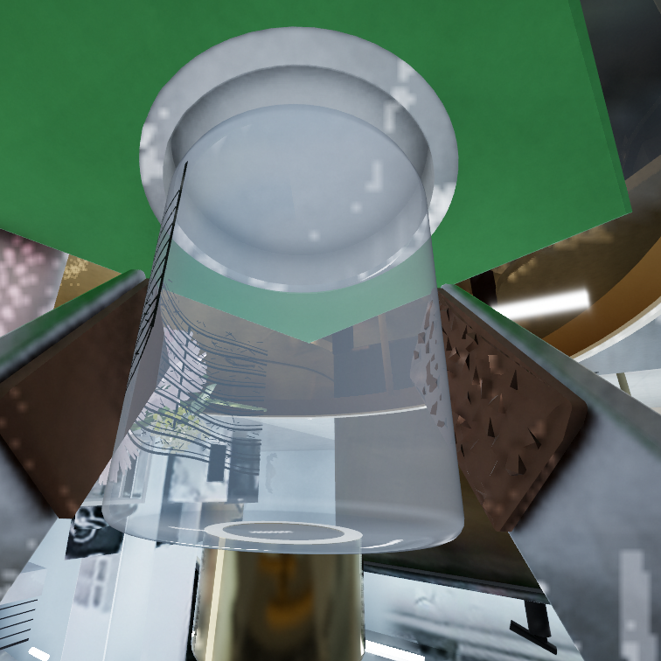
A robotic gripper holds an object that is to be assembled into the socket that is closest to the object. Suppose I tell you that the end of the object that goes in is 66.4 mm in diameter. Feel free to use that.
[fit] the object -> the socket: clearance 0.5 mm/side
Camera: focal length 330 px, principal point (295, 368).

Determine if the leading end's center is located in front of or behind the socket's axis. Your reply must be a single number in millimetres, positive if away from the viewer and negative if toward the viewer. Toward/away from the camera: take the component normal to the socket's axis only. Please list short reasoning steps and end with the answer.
Leading end at (297, 227), socket at (297, 214)
Gap along the axis ≈ 0.9 mm
Pushed straight in, it lands at (297, 225)
Its miss has a component of 10.3 px away from the viewer
Scale that way ≈ 2.73 px/mm
Offset = 10.3 / 2.73 = 3.8 mm
So: 3.8

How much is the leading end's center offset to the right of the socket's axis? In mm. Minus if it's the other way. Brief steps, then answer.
Leading end at (297, 227), socket at (297, 214)
Gap along the axis ≈ 0.9 mm
Pushed straight in, it lands at (297, 225)
Its miss has a component of 0.0 px to the left
Scale that way ≈ 3.68 px/mm
Offset = 0.0 / 3.68 = 0.0 mm
So: 0.0

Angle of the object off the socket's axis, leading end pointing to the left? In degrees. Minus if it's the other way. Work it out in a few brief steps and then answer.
Leading end at (297, 227)
50 mm back along its center line: (289, 405)
If it were straight, that would be at (291, 406)
The difference has a component of 2.6 px to the left
At about 4.39 px/mm, that's 2.6 / 4.39 = 0.6 mm
Its back end leans asin(0.6 / 50) = 1° that way, so its leading end points to the right
So: -1

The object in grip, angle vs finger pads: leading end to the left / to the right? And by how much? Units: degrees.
0°

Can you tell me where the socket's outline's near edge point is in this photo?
(302, 64)

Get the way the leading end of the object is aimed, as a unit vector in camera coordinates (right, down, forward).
[0.04, -0.94, 0.33]

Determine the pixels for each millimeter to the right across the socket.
3.8

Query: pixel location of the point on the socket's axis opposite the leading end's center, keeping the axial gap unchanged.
(297, 217)
